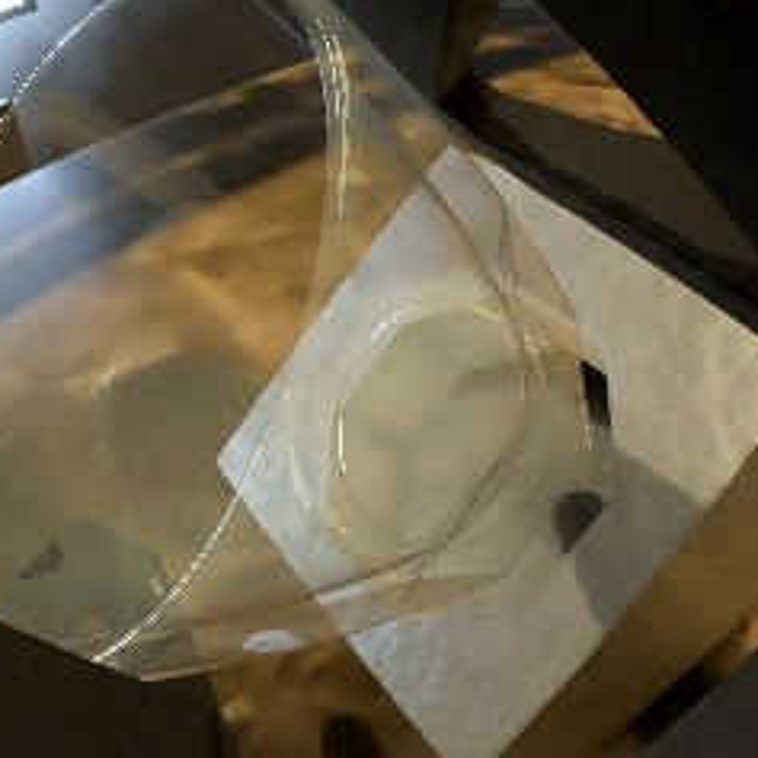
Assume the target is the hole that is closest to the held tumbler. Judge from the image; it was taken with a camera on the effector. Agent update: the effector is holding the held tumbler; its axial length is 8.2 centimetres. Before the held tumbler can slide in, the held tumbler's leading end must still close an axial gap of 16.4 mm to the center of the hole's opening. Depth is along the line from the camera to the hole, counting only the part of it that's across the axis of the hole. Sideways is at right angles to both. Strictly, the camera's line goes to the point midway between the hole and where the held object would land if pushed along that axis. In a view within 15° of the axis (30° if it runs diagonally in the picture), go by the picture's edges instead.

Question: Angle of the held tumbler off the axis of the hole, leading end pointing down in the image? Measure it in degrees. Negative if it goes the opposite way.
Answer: -6

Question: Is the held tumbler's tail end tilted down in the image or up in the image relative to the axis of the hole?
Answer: Down

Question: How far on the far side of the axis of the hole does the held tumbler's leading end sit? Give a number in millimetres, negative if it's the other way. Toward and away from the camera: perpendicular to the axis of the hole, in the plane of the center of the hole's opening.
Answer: -5.2

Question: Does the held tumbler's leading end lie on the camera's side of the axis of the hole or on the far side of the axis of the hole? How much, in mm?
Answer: Camera's side, 5.2 mm

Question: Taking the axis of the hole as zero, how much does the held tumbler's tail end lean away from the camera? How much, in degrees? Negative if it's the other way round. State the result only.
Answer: -7

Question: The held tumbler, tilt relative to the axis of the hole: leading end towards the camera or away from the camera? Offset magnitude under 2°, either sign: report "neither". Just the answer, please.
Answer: Away

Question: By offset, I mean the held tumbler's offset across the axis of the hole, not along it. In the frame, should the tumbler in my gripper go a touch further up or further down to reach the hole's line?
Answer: down

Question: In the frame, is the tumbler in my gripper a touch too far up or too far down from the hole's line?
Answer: up
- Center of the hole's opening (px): (455, 451)
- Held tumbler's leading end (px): (439, 420)
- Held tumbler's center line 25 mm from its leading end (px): (361, 393)
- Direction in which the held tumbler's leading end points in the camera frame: [0.51, 0.19, 0.84]
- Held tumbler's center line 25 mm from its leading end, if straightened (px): (357, 371)
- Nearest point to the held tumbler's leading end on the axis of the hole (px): (411, 426)
